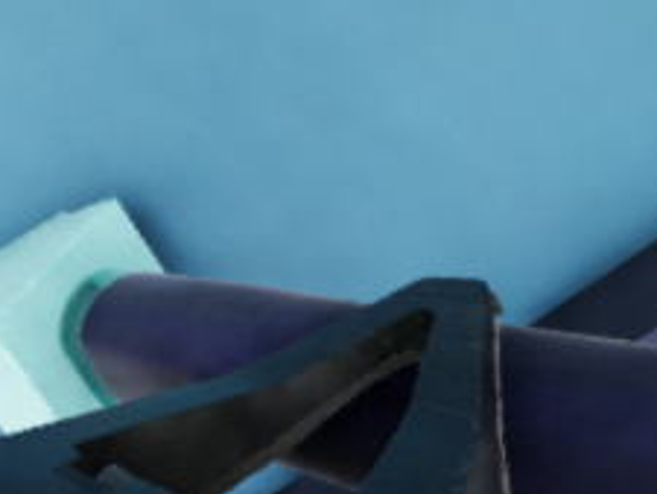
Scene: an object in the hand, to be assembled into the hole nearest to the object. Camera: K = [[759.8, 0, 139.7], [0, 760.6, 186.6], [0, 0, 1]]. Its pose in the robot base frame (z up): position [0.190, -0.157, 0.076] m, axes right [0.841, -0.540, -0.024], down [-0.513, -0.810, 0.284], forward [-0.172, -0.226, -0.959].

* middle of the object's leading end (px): (132, 337)
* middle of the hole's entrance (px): (118, 340)
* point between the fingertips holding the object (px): (488, 385)
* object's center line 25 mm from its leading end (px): (196, 353)
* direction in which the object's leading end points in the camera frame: [-0.59, 0.01, 0.81]
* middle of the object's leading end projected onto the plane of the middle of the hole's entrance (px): (117, 340)
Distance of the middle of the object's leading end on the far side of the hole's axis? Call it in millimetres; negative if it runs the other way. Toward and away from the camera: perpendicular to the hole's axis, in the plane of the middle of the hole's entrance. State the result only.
-0.2
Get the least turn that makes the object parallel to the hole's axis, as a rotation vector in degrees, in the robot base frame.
[-4, 16, 6]
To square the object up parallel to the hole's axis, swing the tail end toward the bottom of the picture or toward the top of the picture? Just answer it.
up
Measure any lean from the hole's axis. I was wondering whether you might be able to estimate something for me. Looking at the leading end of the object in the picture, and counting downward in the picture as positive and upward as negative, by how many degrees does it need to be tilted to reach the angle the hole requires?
+15°
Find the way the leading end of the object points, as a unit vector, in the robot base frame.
[-0.64, 0.13, -0.76]
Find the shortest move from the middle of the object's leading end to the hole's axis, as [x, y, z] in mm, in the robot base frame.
[0.1, -0.1, -0.1]
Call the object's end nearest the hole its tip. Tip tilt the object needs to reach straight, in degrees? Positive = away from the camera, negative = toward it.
-9°
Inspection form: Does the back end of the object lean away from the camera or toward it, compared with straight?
The back end leans 9° toward the camera.
